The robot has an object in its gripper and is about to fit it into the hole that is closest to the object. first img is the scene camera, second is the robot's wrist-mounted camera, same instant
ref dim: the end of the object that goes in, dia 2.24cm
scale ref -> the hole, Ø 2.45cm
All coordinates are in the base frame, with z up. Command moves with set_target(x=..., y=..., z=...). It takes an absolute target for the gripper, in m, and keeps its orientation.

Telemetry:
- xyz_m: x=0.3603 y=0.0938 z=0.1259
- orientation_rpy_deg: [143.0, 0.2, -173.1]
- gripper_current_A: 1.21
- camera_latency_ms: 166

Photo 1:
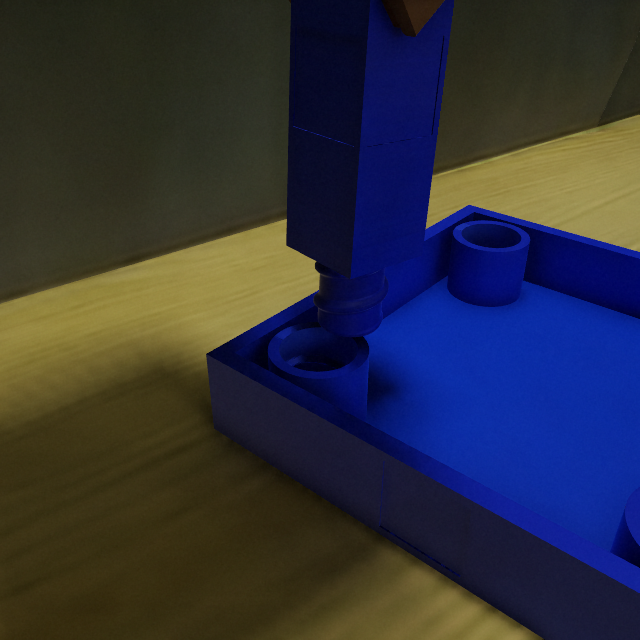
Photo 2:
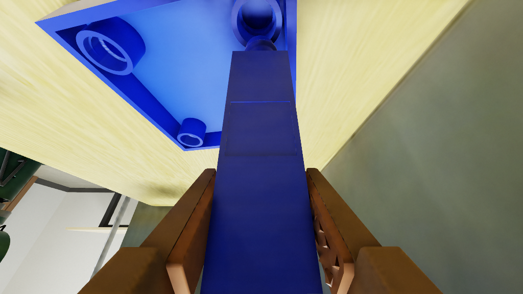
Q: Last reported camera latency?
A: 166 ms
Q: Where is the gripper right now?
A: x=0.3603 y=0.0938 z=0.1259
